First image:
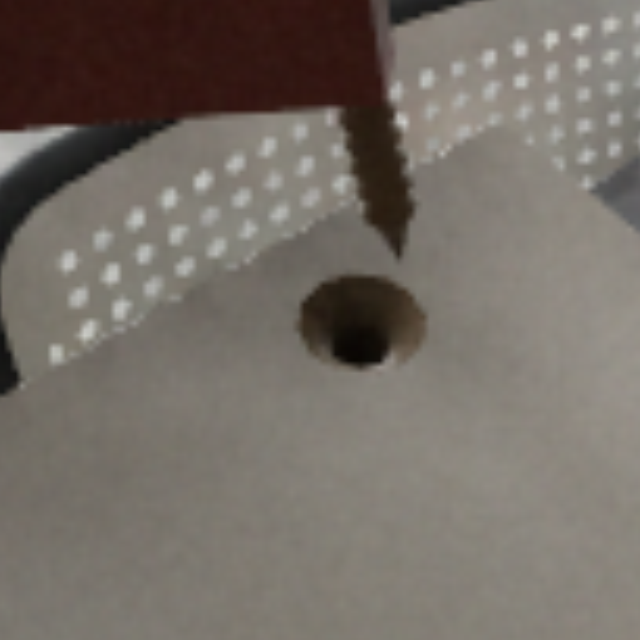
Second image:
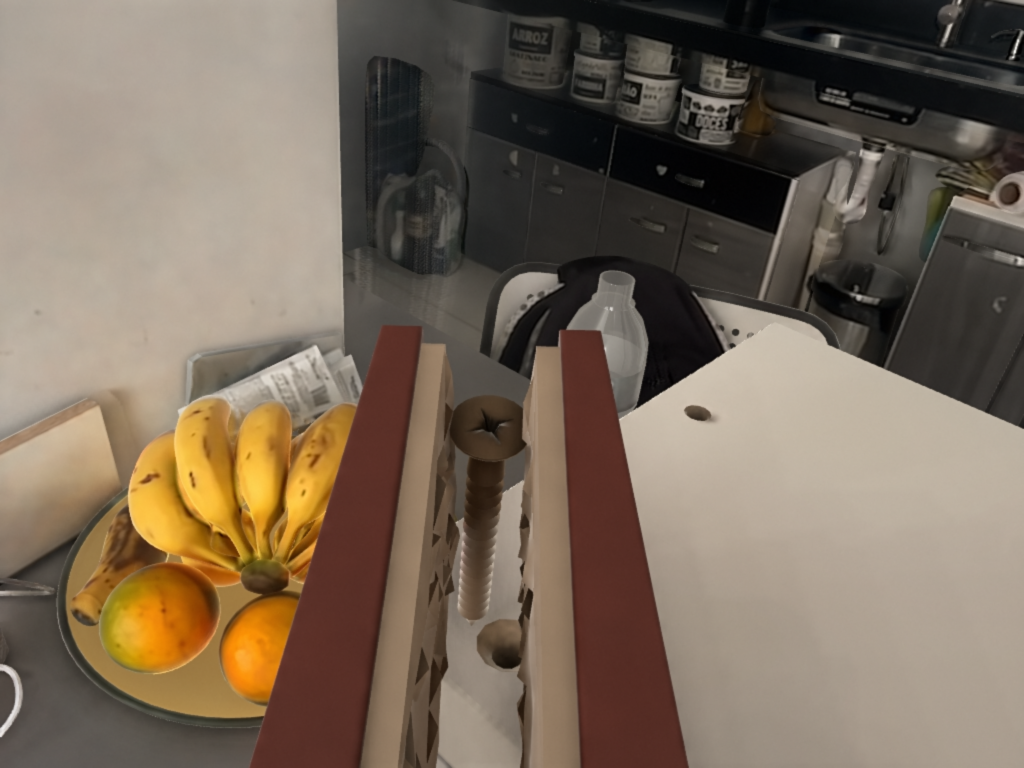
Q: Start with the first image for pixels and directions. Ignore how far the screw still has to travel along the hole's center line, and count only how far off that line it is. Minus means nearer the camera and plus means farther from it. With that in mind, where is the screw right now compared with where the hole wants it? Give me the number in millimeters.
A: +4 mm

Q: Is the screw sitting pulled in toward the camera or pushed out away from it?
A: Pushed out away from the camera, 4 mm.

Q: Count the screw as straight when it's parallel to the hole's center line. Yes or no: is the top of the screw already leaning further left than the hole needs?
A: yes

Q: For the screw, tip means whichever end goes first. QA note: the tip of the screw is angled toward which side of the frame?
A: Right

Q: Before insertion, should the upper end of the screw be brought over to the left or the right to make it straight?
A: right

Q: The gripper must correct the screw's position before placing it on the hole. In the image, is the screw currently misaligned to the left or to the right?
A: To the right

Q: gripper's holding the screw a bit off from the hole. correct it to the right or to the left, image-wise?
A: to the left
